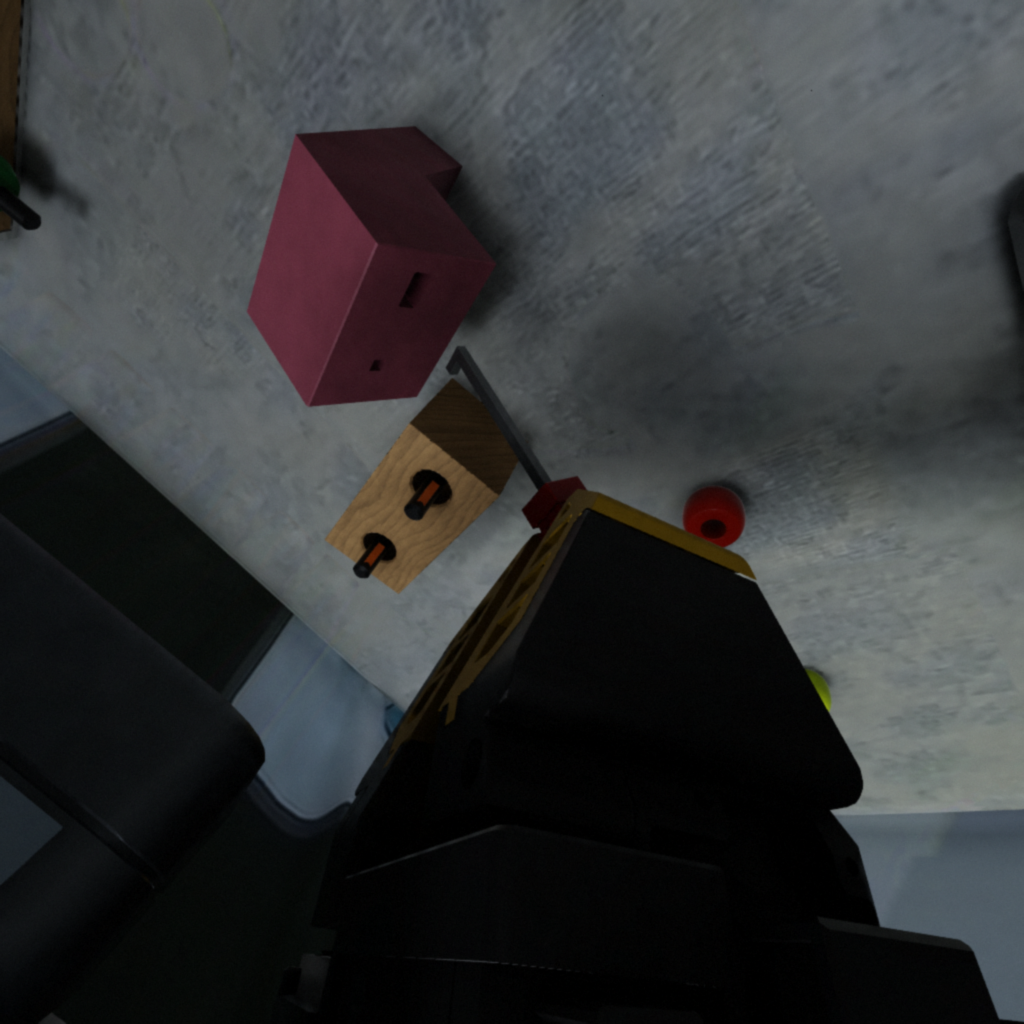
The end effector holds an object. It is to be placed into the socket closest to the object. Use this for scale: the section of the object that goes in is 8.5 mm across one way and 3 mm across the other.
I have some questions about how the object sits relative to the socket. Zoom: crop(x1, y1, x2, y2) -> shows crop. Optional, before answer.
crop(320, 260, 570, 510)
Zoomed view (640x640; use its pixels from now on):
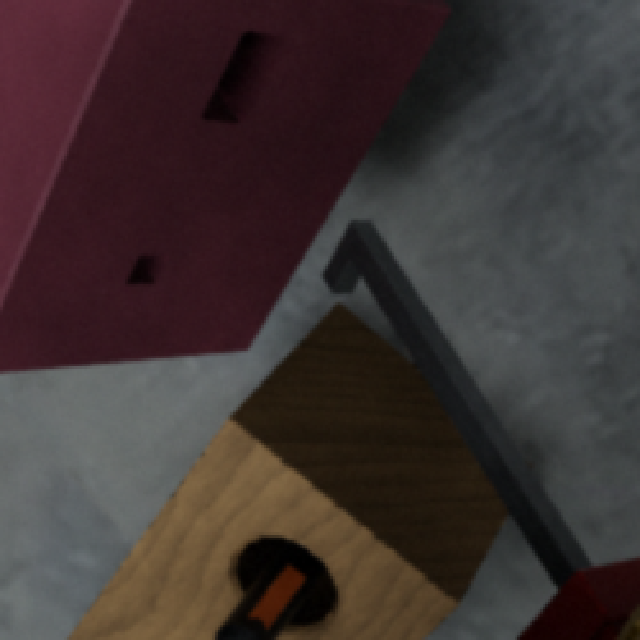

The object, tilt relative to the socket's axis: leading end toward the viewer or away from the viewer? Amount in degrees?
away, 5°

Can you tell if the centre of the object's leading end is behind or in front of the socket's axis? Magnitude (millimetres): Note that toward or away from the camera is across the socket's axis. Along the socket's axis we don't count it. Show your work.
Leading end at [345, 247], socket at [244, 78]
Gap along the axis ≈ 25.5 mm
Pushed straight in, it lands at [226, 88]
Its miss has a component of 3.5 px toward the viewer
Scale that way ≈ 5.74 px/mm
Offset = 3.5 / 5.74 = 0.6 mm
So: in front, 0.6 mm

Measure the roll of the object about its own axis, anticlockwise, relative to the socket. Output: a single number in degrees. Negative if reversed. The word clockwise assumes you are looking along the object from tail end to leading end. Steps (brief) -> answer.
Across its leading end, its midline runs from [330, 276] to [361, 218]
Matched to the socket, that would run from [327, 275] to [363, 218]
So it's rolled about 5° anticlockwise
So: 5

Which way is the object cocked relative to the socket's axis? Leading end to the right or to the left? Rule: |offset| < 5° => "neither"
neither

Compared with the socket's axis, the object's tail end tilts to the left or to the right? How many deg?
left, 4°
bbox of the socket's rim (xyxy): [199, 30, 289, 123]
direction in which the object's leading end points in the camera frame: [-0.49, -0.81, 0.31]
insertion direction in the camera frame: [-0.56, -0.79, 0.23]
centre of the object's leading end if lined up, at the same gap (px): [363, 237]
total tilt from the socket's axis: 6°
